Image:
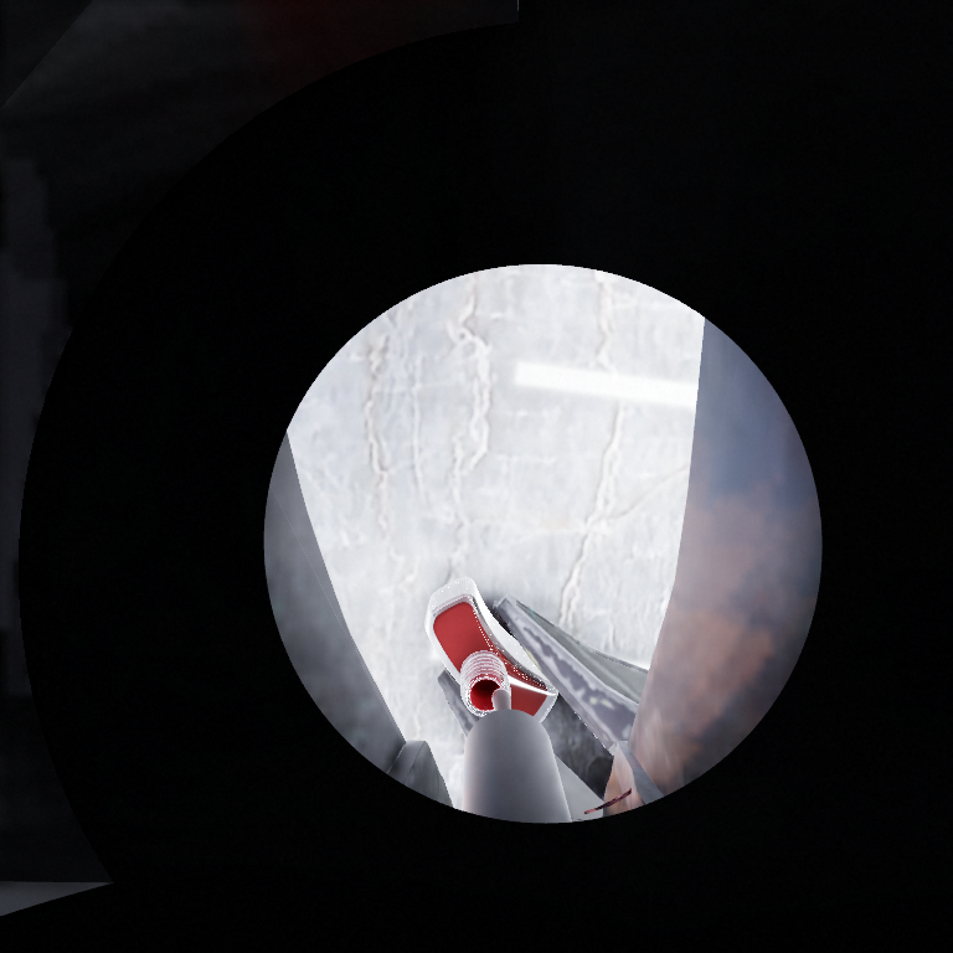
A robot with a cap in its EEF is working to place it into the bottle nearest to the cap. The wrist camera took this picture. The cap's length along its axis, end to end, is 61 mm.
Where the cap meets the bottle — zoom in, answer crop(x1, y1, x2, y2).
crop(440, 620, 610, 790)
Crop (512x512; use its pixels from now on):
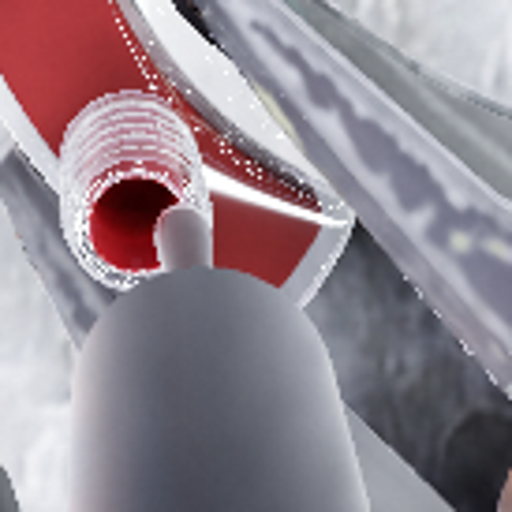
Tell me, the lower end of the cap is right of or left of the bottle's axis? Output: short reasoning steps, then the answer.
Leading end at [182, 227], bottle at [137, 224]
Gap along the axis ≈ 12.6 mm
Pushed straight in, it lands at [175, 159]
Its miss has a component of 42.5 px right
Scale that way ≈ 12.88 px/mm
Offset = 42.5 / 12.88 = 3.3 mm
=> Right
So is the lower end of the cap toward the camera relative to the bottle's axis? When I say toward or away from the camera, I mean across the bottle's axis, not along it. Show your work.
Leading end at [182, 227], bottle at [137, 224]
Gap along the axis ≈ 12.6 mm
Pushed straight in, it lands at [175, 159]
Its miss has a component of 62.3 px toward the camera
Scale that way ≈ 12.62 px/mm
Offset = 62.3 / 12.62 = 4.9 mm
=> Yes
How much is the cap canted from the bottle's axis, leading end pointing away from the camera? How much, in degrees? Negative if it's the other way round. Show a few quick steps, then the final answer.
If it were straight, the cap would be seen about 23° from end-on
It's seen about 21° from end-on
Its tail end leans 23 - 21 = 2° toward the camera, so its leading end points away from the camera
=> 2
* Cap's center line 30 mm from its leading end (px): [205, 440]
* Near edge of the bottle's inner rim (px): [134, 178]
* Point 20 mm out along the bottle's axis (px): [141, 348]
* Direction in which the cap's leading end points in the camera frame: [0.00, -0.02, 1.00]
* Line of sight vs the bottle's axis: 23 degrees
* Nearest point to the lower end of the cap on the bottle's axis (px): [139, 298]
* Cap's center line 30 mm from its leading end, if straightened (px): [203, 456]
